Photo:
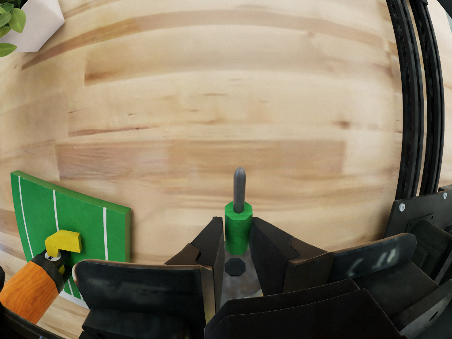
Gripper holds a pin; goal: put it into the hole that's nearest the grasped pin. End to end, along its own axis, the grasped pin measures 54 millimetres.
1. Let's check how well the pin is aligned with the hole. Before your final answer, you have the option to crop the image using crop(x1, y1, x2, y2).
crop(170, 180, 280, 290)
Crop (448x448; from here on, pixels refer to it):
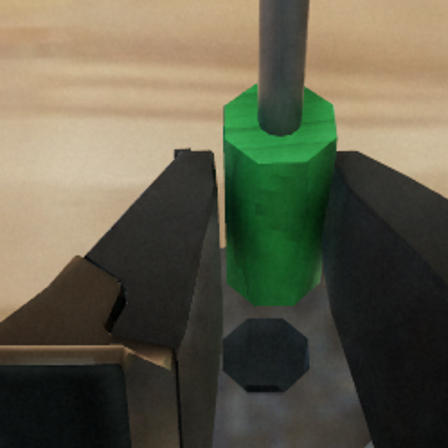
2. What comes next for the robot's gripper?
It's lined up and straight, so push it straight in.
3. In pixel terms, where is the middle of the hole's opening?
(265, 354)
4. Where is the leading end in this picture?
(273, 268)
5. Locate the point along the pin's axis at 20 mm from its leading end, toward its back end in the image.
(277, 179)
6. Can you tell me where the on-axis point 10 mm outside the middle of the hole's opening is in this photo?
(267, 327)
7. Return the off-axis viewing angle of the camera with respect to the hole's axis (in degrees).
26
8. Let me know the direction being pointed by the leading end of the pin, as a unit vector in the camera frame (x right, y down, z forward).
[0.01, 0.82, 0.57]
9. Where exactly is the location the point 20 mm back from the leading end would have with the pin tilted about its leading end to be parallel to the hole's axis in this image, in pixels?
(277, 183)
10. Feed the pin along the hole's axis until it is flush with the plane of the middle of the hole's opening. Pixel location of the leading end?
(267, 355)
